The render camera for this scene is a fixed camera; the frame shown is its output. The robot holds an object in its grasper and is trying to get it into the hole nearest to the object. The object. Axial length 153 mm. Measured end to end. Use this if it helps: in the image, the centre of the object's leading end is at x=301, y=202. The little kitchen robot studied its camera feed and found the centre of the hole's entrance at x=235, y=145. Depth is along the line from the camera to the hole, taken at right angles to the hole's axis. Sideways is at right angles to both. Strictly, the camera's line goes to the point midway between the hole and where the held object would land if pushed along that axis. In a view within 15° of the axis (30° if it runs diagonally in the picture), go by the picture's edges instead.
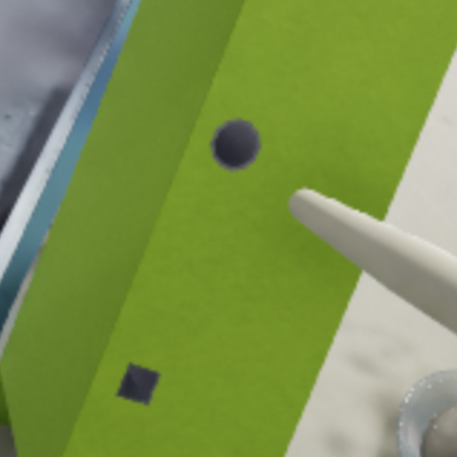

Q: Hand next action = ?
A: Tilt the object's rear end 3° toward the top of the picture, pivoting on its leading end. Move the object 3 mm toward the top of the picture and 1 mm nearer to the camera. Then slide it straight in.
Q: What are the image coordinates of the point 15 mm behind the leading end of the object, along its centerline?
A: x=385, y=253
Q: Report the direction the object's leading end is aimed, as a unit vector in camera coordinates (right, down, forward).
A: [-0.18, -0.19, 0.97]
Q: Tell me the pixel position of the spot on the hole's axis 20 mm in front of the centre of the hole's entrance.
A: x=313, y=175
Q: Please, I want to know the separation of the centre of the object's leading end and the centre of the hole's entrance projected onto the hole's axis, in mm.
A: 18 mm
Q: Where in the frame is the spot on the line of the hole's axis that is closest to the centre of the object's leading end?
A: x=302, y=171
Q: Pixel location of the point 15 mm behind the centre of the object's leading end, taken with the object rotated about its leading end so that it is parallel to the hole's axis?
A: x=385, y=242
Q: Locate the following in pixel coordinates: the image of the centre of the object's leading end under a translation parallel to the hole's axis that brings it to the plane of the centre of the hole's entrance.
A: x=235, y=171
